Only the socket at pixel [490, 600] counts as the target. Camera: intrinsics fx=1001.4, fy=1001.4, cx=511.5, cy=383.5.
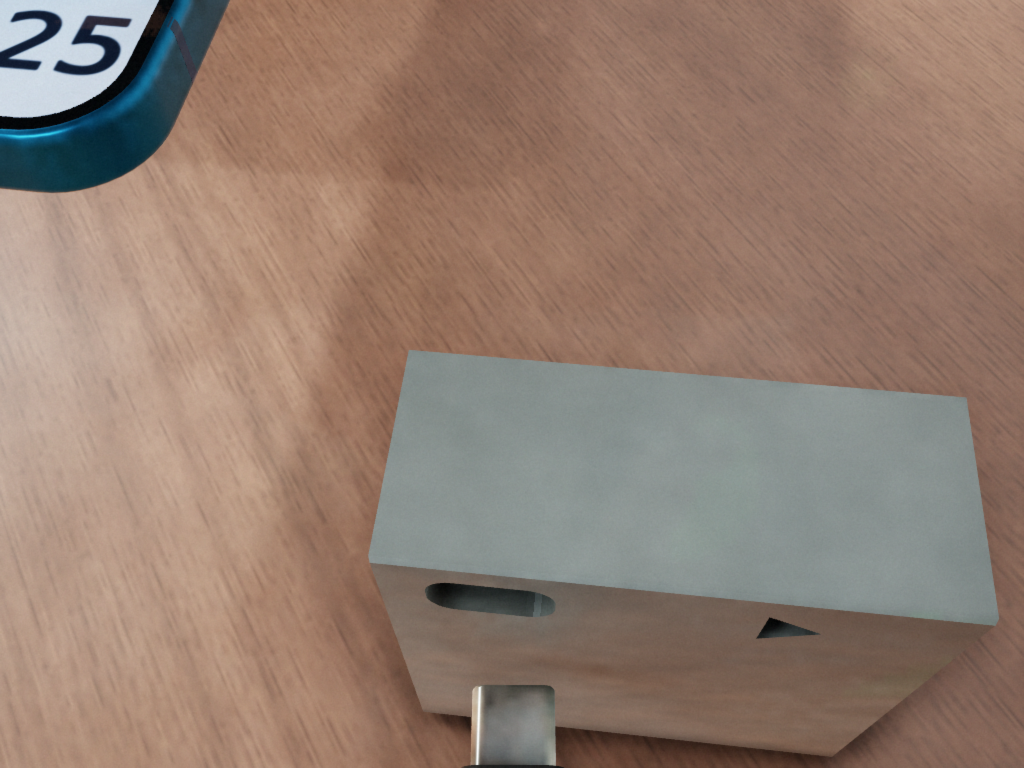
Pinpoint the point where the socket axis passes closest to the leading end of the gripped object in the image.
(484, 642)
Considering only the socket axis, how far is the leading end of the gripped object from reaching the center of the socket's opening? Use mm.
4 mm
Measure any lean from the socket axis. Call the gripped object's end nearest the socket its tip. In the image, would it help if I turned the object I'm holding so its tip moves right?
Yes
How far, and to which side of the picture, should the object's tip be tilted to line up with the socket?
6° to the right
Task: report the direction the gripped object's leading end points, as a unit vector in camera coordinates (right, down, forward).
[0.01, -0.85, 0.53]
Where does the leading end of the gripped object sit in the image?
(513, 687)
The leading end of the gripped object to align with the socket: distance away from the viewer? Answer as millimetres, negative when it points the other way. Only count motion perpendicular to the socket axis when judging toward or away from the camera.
-14
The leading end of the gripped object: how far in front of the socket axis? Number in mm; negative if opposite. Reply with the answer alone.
-14
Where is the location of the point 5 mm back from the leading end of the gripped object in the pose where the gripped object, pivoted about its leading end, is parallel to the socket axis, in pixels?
(508, 738)
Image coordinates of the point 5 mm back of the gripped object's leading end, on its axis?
(513, 738)
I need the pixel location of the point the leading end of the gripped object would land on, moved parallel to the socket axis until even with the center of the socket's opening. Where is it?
(517, 649)
